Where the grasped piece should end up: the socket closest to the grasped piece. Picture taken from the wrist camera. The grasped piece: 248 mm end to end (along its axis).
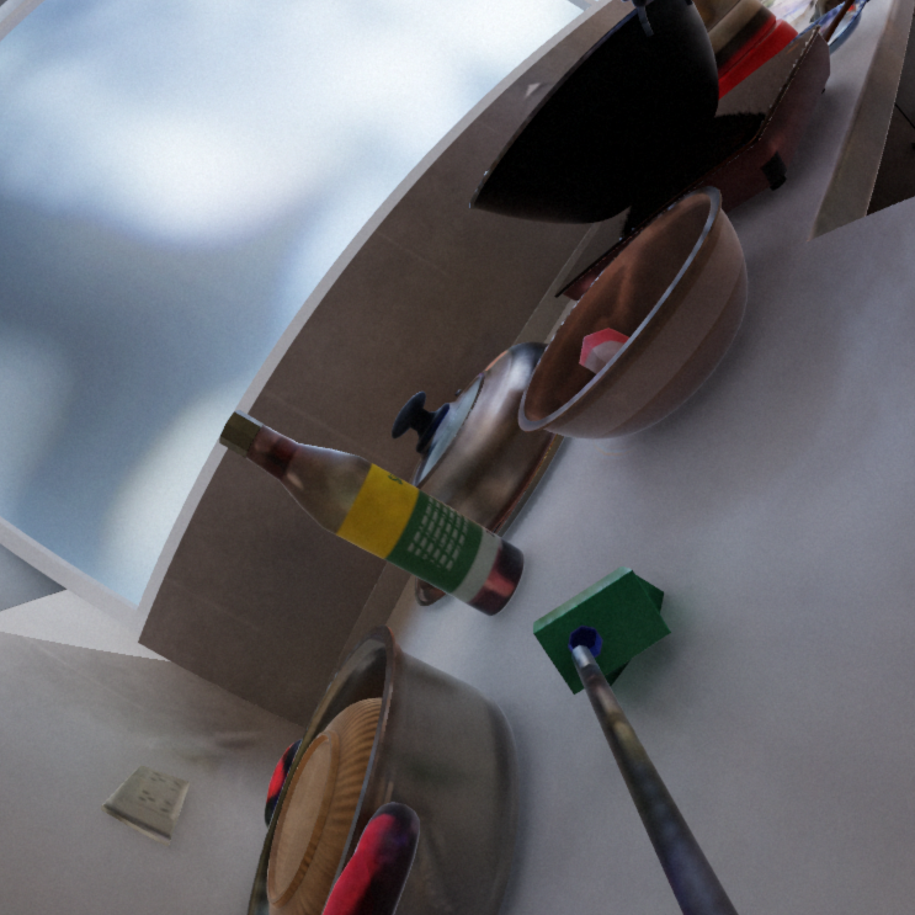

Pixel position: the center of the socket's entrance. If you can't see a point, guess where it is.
(585, 643)

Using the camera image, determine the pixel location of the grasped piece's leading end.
(581, 655)

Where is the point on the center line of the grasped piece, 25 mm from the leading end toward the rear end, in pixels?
(589, 672)

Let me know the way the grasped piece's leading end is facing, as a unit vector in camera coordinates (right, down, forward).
[-0.07, -0.08, 0.99]

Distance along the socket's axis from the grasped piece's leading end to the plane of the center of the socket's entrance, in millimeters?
Can't tell exactly when looking along the axis: about 0 to 16 mm. A side view would settle it.

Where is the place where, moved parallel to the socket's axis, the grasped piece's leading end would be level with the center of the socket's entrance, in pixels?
(579, 651)

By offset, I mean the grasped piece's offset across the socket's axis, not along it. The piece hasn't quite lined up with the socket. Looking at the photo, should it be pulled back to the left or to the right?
It should be pulled back to the right.

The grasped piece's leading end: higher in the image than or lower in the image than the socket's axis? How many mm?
3.2 mm lower

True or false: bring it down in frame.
False

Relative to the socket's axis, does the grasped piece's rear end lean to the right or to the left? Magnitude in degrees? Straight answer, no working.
2 degrees right

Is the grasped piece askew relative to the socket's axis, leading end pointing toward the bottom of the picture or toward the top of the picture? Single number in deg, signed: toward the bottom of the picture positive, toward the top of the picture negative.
-1
